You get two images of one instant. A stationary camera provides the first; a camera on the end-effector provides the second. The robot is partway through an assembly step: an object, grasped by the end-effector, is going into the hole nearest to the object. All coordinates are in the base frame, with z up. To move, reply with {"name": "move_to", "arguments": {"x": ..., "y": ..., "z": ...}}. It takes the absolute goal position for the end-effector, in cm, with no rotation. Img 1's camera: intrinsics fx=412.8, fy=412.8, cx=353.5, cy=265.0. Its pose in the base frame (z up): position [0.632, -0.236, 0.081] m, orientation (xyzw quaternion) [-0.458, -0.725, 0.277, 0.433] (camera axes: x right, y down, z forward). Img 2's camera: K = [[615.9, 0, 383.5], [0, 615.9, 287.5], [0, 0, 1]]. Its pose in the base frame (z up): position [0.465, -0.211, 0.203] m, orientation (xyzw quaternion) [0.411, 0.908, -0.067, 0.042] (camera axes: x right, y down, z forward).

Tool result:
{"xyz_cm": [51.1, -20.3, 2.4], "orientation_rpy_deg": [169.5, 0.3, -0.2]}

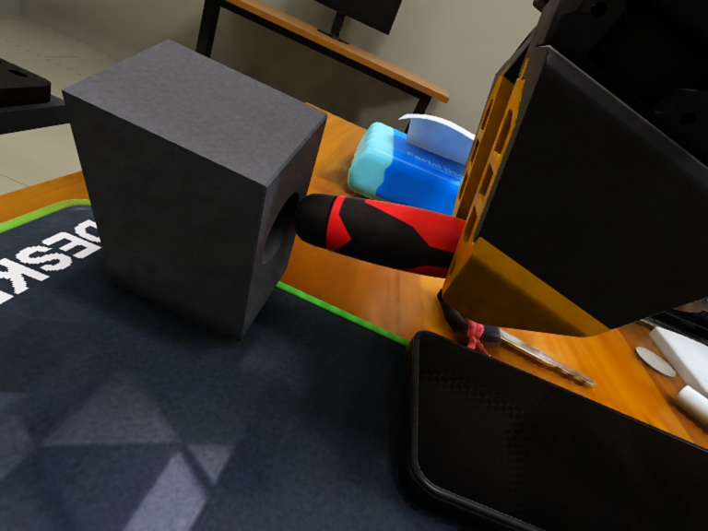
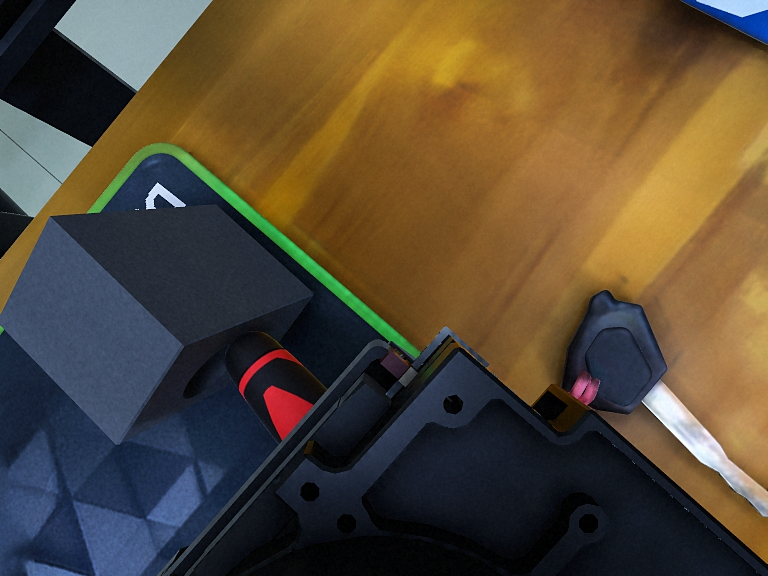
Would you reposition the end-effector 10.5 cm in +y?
{"name": "move_to", "arguments": {"x": 51.1, "y": -9.8, "z": 2.4}}

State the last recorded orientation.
[169.5, 0.3, -0.2]
